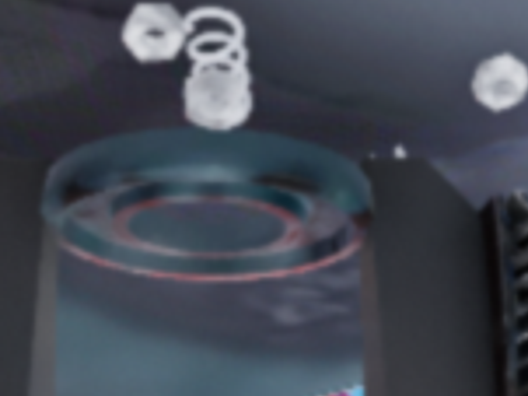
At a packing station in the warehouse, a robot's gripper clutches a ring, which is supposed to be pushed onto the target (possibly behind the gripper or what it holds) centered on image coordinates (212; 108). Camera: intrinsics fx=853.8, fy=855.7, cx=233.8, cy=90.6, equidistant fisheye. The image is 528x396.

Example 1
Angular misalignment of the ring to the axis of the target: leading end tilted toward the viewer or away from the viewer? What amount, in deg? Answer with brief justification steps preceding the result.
Leading end at [207, 196]
10 mm back along its center line: [206, 262]
If it were straight, that would be at [207, 252]
The difference has a component of 14.0 px away from the viewer
At about 4.23 px/mm, that's 14.0 / 4.23 = 3.3 mm
Its back end leans asin(3.3 / 10) = 19° that way, so its leading end points toward the viewer
=> 19 degrees toward

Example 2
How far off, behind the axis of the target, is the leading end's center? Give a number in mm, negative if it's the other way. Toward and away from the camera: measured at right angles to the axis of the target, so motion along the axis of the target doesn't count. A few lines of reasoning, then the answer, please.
Leading end at [207, 196], target at [212, 108]
Gap along the axis ≈ 17.9 mm
Pushed straight on, it lands at [208, 111]
Its miss has a component of 2.4 px away from the viewer
Scale that way ≈ 4.52 px/mm
Offset = 2.4 / 4.52 = 0.5 mm
=> 0.5

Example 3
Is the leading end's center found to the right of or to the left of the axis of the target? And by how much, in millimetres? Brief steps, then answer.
Leading end at [207, 196], target at [212, 108]
Gap along the axis ≈ 17.9 mm
Pushed straight on, it lands at [208, 111]
Its miss has a component of 3.8 px to the left
Scale that way ≈ 6.26 px/mm
Offset = 3.8 / 6.26 = 0.6 mm
=> 0.6 mm left

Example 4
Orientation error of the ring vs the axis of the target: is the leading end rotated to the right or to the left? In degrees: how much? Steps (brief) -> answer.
Leading end at [207, 196]
10 mm back along its center line: [206, 262]
If it were straight, that would be at [207, 252]
The difference has a component of 0.9 px to the left
At about 7.18 px/mm, that's 0.9 / 7.18 = 0.1 mm
Its back end leans asin(0.1 / 10) = 1° that way, so its leading end points to the right
=> 1 degree right

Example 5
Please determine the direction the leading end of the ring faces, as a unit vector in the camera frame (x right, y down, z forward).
[0.01, -0.88, 0.47]

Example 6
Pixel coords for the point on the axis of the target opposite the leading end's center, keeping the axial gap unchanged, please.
[212, 194]
